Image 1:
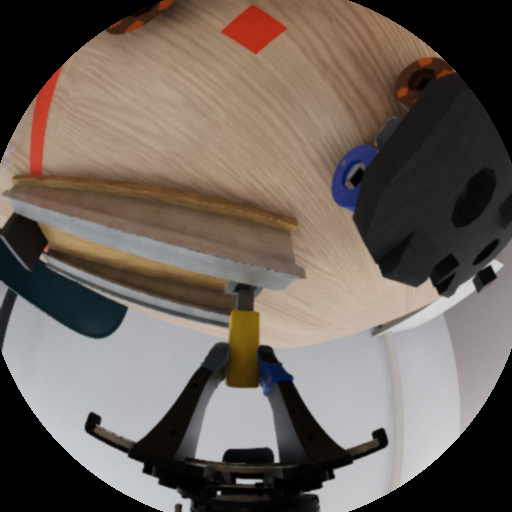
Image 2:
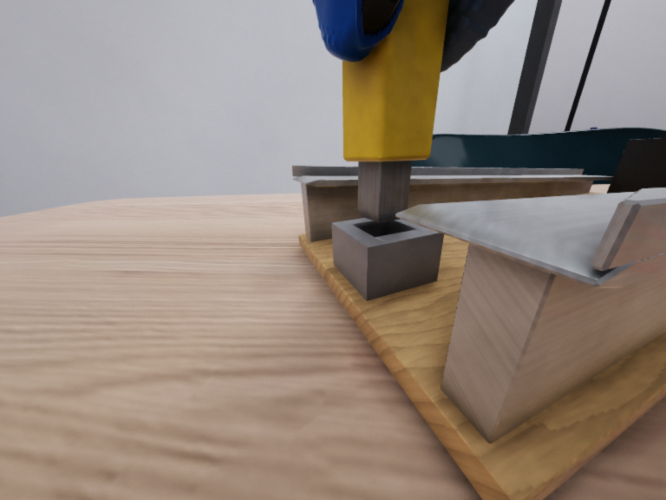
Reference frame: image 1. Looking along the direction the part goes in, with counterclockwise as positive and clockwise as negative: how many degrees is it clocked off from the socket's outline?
7°

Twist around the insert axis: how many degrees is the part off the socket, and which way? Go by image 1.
7°, counterclockwise

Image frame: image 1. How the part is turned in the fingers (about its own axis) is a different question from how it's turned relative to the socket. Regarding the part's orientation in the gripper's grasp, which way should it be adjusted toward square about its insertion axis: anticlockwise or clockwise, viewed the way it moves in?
Anticlockwise
